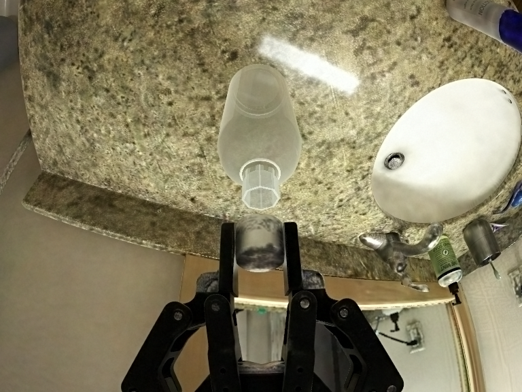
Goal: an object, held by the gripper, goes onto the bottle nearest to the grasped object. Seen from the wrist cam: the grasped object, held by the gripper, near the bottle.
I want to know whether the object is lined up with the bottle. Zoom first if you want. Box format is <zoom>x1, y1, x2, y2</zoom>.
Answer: <zoom>220, 140, 340, 260</zoom>
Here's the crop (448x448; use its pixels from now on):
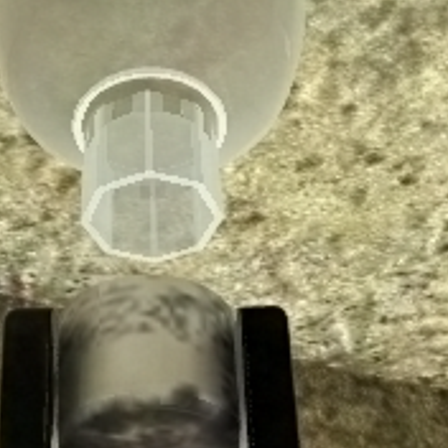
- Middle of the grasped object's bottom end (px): (147, 333)
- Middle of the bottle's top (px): (151, 220)
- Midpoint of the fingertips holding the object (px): (147, 329)
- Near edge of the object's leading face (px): (146, 273)
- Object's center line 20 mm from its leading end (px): (149, 441)
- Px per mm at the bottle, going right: 6.2
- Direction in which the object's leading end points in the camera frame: [-0.02, -0.70, 0.72]

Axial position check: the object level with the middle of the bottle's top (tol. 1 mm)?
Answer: No
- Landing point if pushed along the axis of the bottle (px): (146, 253)

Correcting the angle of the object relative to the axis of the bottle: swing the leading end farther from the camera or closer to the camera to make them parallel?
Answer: Closer

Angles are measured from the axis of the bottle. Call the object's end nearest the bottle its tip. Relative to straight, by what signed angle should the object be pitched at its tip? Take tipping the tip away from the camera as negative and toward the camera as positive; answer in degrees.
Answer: +4°

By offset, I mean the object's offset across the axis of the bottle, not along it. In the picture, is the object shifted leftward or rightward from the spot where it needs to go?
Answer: It's shifted leftward.

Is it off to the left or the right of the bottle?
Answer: left

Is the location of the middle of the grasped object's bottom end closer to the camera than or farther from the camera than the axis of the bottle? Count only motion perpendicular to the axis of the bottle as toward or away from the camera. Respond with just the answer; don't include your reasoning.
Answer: Farther

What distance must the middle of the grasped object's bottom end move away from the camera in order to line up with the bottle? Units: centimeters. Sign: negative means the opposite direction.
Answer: -0.84
